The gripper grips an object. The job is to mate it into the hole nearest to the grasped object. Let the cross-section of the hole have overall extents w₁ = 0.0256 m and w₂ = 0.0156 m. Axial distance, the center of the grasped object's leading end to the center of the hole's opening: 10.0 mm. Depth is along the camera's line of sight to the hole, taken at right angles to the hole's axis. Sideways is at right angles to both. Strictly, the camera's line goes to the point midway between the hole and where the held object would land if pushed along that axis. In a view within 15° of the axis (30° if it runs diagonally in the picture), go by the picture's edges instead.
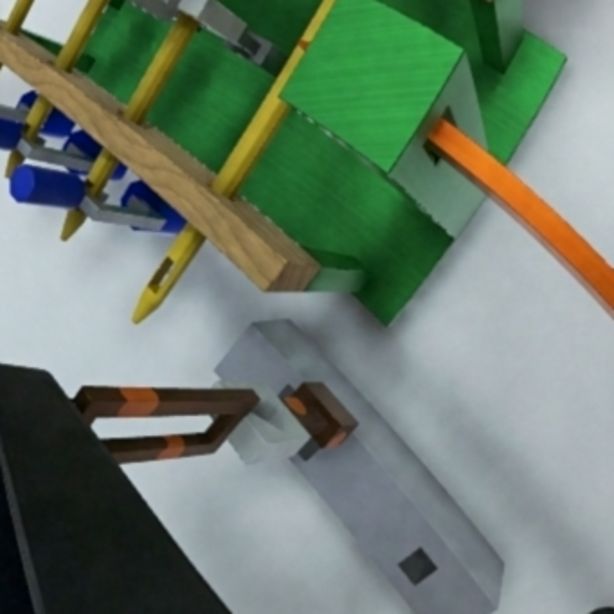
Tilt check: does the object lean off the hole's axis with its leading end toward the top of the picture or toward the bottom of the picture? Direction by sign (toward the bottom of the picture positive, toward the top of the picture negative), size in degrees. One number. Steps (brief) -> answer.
Leading end at x=331, y=413
50 mm back along its center line: x=252, y=420
If it were straight, that would be at x=271, y=449
The difference has a component of 34.2 px toward the top of the picture
At about 3.78 px/mm, that's 34.2 / 3.78 = 9.0 mm
Its tail end leans asin(9.0 / 50) = 10° that way, so its leading end points toward the bottom of the picture
Answer: +10

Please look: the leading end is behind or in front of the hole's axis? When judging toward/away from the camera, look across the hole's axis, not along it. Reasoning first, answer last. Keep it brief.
Leading end at x=331, y=413, hole at x=297, y=423
Gap along the axis ≈ 10.0 mm
Pushed straight in, it lands at x=340, y=407
Its miss has a component of 45.1 px toward the viewer
Scale that way ≈ 2.59 px/mm
Offset = 45.1 / 2.59 = 17.4 mm
Answer: in front

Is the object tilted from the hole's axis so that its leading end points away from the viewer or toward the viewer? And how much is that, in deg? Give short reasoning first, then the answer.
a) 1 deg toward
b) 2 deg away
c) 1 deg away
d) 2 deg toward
Leading end at x=331, y=413
50 mm back along its center line: x=252, y=420
If it were straight, that would be at x=271, y=449
The difference has a component of 5.7 px away from the viewer
At about 3.41 px/mm, that's 5.7 / 3.41 = 1.7 mm
Its tail end leans asin(1.7 / 50) = 2° that way, so its leading end points toward the viewer
Answer: d

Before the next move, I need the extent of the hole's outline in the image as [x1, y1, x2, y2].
[262, 383, 334, 462]

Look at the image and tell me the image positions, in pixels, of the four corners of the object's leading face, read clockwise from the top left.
x=322, y=381, x=360, y=423, x=340, y=445, x=304, y=403

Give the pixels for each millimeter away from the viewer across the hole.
2.5

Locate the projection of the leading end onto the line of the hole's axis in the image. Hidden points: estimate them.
x=287, y=428
